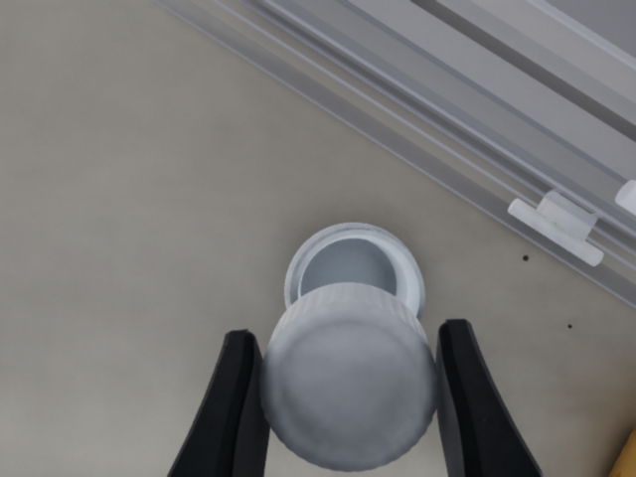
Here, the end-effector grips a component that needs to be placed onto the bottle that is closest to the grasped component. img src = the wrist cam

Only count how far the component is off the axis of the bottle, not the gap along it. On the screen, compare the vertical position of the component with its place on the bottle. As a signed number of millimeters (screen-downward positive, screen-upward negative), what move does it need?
-13.9 mm
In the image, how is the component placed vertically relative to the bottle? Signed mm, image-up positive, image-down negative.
-13.9 mm
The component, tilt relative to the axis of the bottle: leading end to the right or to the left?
Right
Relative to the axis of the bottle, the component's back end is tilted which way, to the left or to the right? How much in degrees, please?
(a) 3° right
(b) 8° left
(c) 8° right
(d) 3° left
d
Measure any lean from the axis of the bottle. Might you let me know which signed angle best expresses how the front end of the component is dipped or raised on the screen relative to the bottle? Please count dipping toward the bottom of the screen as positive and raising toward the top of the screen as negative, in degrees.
-12°
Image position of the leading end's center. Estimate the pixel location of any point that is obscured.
(348, 358)
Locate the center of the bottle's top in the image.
(359, 295)
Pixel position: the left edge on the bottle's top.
(292, 295)
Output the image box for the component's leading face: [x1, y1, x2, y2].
[270, 281, 428, 432]
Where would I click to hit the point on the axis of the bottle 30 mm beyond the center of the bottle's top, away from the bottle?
(369, 303)
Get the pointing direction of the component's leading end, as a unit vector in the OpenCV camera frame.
[0.06, -0.17, 0.98]
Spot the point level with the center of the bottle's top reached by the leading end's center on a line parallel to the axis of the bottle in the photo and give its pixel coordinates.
(347, 355)
